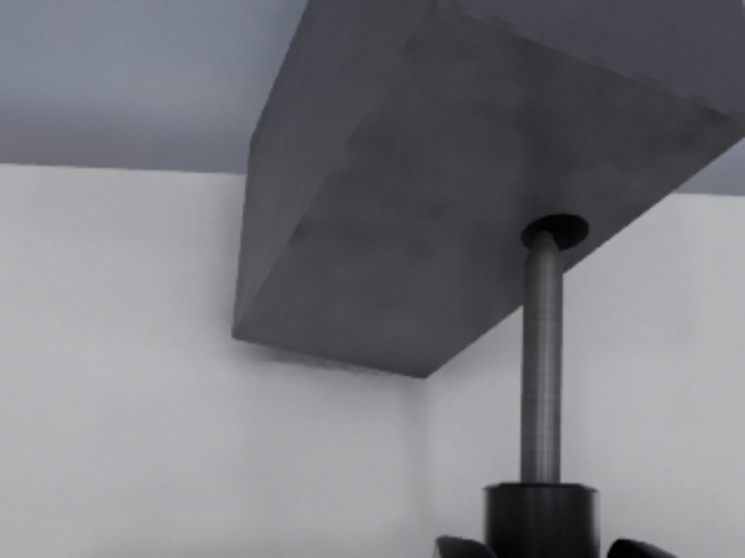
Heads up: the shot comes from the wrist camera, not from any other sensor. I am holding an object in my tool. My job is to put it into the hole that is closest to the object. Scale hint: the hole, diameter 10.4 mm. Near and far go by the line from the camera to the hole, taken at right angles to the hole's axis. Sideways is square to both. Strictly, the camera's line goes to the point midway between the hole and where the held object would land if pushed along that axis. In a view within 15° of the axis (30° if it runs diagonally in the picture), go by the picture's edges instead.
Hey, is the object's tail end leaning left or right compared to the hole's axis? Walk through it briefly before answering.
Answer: Leading end at (544, 232)
30 mm back along its center line: (540, 420)
If it were straight, that would be at (552, 408)
The difference has a component of 12.8 px left
At about 7.04 px/mm, that's 12.8 / 7.04 = 1.8 mm
Its tail end leans asin(1.8 / 30) = 3° that way, so its leading end points right
Answer: Left

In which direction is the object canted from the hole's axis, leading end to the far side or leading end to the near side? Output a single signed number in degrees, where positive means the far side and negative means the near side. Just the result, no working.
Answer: -13

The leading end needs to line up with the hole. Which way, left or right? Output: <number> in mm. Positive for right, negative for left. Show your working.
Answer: Leading end at (544, 232), hole at (554, 234)
Gap along the axis ≈ 0.8 mm
Pushed straight in, it lands at (543, 228)
Its miss has a component of 10.5 px left
Scale that way ≈ 6.73 px/mm
Offset = 10.5 / 6.73 = 1.6 mm
Answer: +1.6

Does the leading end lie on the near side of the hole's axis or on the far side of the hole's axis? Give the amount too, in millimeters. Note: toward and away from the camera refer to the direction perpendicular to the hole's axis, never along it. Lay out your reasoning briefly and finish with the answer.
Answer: Leading end at (544, 232), hole at (554, 234)
Gap along the axis ≈ 0.8 mm
Pushed straight in, it lands at (543, 228)
Its miss has a component of 7.0 px to the near side
Scale that way ≈ 3.7 px/mm
Offset = 7.0 / 3.7 = 1.9 mm
Answer: 1.9 mm to the near side
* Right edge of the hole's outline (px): (589, 228)
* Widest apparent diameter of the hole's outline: 70 px
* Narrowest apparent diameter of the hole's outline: 38 px
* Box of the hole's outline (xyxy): [520, 213, 589, 252]
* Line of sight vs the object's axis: 68 deg
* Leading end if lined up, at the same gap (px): (554, 238)
